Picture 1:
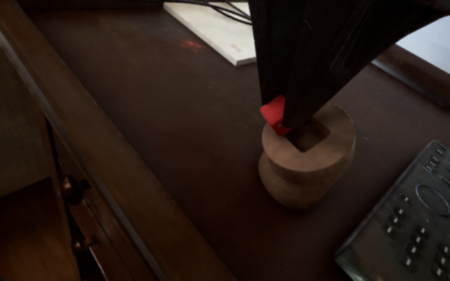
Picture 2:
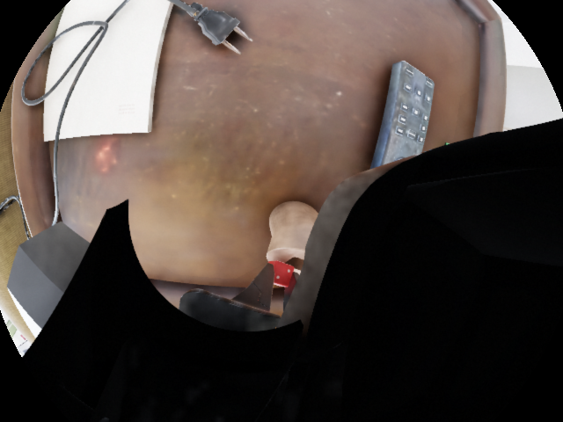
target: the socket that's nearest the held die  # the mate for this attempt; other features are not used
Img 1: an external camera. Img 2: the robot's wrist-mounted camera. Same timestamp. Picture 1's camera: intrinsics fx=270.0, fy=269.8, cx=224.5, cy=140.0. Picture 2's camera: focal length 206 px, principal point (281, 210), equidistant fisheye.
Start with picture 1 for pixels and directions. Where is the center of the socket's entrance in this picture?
(305, 132)
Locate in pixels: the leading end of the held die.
(284, 122)
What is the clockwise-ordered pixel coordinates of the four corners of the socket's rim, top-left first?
(279, 132), (307, 112), (333, 132), (302, 154)
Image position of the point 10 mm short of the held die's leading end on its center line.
(278, 113)
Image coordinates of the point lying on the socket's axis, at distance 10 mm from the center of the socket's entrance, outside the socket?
(303, 120)
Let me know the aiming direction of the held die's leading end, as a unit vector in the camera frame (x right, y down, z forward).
[0.47, 0.44, 0.77]
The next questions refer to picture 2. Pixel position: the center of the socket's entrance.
(301, 265)
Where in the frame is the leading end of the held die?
(281, 263)
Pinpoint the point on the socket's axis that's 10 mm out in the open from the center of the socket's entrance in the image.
(298, 279)
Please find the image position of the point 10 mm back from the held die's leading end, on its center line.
(277, 278)
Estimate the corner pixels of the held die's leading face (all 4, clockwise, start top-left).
(267, 260), (276, 259), (295, 266), (285, 266)
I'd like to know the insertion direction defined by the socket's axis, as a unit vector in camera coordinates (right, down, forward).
[0.23, -0.79, 0.57]
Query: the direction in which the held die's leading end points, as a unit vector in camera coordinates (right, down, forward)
[0.27, -0.88, 0.40]
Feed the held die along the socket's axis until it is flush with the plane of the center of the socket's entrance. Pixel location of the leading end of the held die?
(282, 261)
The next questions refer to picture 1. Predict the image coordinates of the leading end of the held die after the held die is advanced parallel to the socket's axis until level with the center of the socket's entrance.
(284, 124)
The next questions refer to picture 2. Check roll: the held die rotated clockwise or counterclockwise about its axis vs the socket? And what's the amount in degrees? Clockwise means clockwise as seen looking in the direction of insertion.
10 degrees clockwise
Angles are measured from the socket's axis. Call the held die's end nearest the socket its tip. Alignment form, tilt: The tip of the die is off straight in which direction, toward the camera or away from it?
The tip is off straight by 11° toward the camera.
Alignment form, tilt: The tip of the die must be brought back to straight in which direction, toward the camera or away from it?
The tip must be brought back 11° away from the camera.
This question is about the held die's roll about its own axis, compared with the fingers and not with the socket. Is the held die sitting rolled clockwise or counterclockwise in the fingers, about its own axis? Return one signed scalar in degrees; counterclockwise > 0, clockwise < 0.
-11
